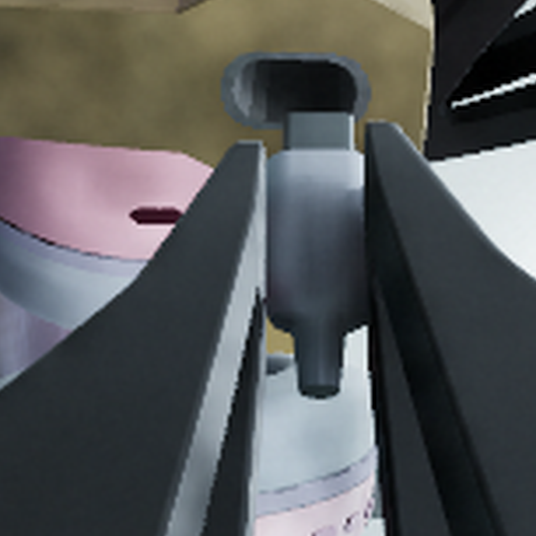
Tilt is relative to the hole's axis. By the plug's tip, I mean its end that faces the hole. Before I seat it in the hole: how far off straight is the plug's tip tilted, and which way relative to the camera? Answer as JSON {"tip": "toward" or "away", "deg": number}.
{"tip": "toward", "deg": 17}
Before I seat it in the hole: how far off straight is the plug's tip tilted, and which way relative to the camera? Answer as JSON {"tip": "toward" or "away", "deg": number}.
{"tip": "toward", "deg": 17}
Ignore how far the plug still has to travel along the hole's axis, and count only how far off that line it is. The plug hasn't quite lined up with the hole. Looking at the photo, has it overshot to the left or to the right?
It has overshot to the right.
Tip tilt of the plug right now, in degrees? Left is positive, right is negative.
+2°
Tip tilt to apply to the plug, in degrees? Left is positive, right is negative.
-2°
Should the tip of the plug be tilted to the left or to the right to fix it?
The tip should be tilted to the right.
